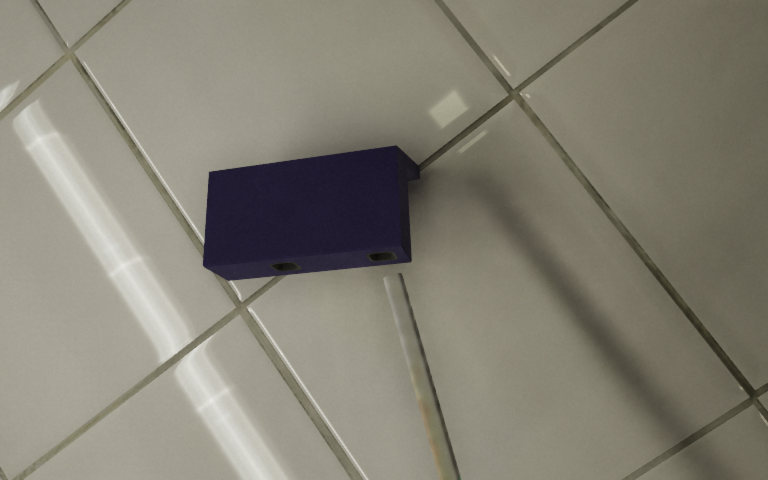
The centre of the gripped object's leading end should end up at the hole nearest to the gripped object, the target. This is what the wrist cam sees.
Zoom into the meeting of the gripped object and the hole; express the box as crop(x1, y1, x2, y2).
crop(330, 210, 480, 360)
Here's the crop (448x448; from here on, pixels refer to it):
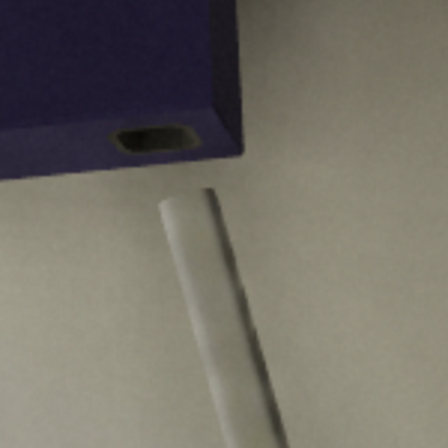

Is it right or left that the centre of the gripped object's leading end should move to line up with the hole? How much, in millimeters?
Left, 2.6 mm

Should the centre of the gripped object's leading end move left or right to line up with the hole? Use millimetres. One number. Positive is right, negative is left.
-2.6

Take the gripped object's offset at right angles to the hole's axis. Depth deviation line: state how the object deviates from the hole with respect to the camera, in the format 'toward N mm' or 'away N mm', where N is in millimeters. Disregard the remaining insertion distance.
away 1.9 mm

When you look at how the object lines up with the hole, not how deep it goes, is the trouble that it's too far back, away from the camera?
Yes

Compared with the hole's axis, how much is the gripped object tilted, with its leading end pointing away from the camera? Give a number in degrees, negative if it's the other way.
5.4

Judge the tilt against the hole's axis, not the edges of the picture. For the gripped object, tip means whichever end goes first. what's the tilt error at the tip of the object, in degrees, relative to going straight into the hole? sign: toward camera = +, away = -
-5.4°

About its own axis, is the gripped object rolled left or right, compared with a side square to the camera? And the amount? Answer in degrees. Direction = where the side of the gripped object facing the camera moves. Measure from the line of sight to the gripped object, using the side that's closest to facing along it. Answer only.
Left, 4.8°

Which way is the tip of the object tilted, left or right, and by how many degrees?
Left, 12.6 degrees

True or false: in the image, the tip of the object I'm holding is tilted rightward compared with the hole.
False
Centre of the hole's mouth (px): (155, 139)
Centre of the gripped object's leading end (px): (188, 202)
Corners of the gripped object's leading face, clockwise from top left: (156, 202), (211, 184), (220, 203), (167, 220)
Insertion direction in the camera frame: [-0.04, -0.94, 0.34]
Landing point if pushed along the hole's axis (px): (186, 145)
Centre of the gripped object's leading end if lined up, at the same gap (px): (157, 197)
